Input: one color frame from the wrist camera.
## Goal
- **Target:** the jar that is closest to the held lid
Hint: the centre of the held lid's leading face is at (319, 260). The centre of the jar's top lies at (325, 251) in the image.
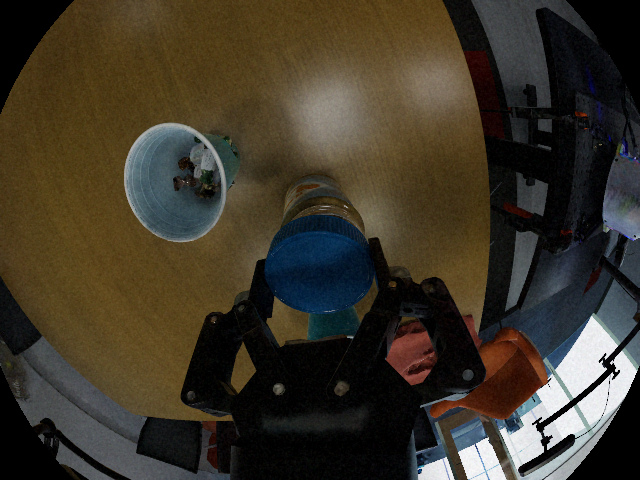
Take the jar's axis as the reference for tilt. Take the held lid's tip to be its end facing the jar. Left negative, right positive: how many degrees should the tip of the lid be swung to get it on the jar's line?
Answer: -7°
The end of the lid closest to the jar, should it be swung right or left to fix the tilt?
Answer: It should be swung left.
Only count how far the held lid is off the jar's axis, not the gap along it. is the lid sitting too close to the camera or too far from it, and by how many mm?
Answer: too close to the camera, 4.2 mm
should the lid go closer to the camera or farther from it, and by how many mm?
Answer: farther from the camera, 4.2 mm
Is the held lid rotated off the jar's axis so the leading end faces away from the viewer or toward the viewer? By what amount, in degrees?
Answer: Toward, 4°
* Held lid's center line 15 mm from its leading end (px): (319, 274)
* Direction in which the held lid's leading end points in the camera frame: [0.02, -0.54, 0.84]
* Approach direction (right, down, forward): [-0.08, -0.46, 0.88]
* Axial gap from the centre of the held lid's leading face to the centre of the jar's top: 18.2 mm
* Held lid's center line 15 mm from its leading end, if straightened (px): (321, 272)
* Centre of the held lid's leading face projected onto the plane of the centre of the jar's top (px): (317, 247)
